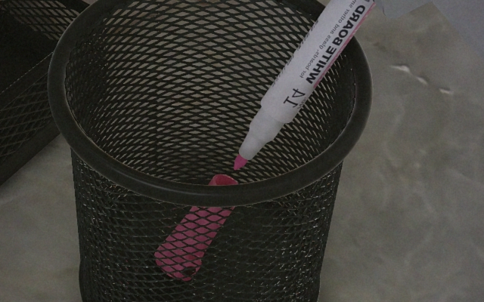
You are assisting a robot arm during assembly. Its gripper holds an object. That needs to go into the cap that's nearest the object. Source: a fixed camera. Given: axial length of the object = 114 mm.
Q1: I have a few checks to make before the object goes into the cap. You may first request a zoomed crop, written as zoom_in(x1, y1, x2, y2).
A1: zoom_in(170, 90, 320, 240)
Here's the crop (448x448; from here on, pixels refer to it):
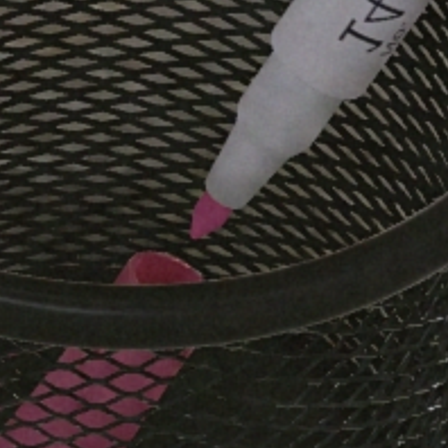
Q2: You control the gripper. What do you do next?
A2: It's lined up and straight, so guide it straight in.
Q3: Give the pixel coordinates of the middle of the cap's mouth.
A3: (174, 287)
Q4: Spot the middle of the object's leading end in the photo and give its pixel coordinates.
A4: (193, 236)
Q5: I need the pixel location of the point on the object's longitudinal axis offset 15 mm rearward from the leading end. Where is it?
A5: (269, 130)
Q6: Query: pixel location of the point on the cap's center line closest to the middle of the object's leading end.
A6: (206, 241)
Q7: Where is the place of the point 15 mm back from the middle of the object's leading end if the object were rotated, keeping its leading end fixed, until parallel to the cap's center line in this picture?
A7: (268, 130)
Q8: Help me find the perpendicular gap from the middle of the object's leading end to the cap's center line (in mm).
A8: 1.6 mm
